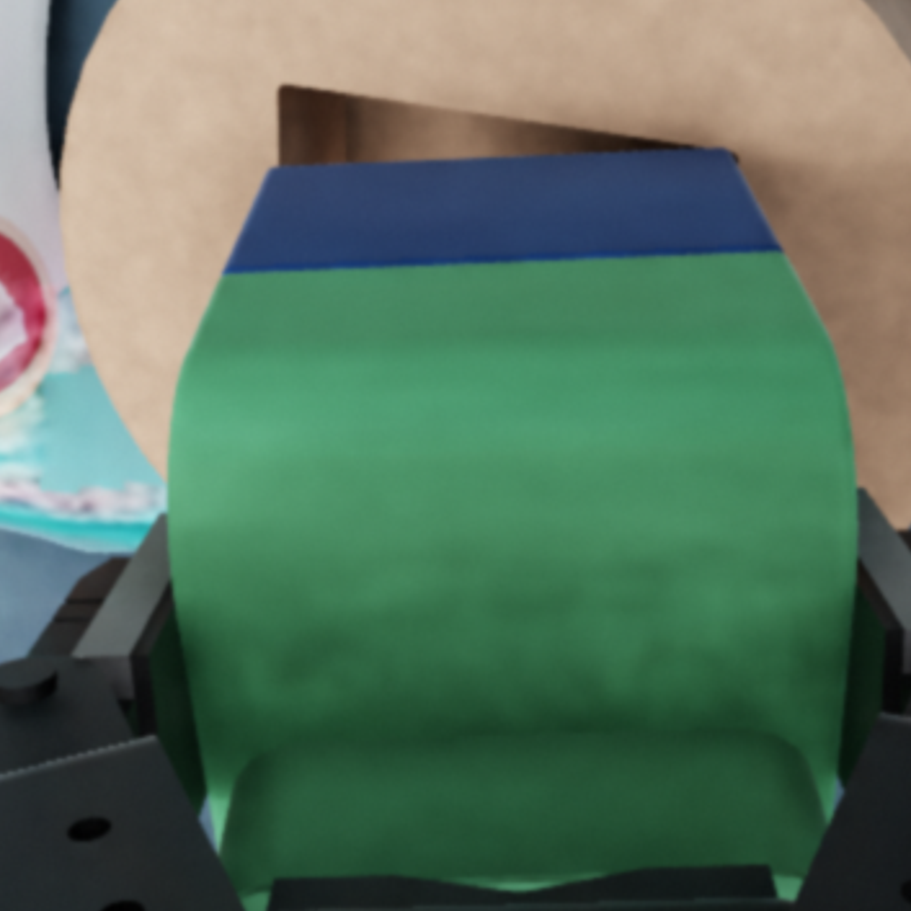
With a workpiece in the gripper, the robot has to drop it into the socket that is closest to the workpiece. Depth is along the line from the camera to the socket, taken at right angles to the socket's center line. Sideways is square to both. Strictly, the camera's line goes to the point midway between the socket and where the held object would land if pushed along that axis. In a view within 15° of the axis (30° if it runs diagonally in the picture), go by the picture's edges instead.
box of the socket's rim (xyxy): [276, 82, 740, 541]
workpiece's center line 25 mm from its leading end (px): (508, 450)
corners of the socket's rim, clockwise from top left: (276, 82), (740, 152), (674, 541), (285, 462)
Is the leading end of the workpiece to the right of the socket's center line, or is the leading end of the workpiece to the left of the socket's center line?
right
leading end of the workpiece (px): (505, 365)
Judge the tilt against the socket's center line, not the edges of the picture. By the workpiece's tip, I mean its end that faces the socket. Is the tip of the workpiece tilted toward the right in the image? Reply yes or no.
no
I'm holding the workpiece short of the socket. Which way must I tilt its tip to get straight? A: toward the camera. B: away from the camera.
A
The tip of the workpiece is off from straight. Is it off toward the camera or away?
away
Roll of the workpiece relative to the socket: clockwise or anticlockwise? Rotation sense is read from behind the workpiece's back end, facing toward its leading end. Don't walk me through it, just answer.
anticlockwise
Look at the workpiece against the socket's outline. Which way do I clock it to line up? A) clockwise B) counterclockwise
A
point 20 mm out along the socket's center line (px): (450, 393)
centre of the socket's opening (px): (487, 324)
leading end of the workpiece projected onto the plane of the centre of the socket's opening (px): (521, 332)
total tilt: 15°
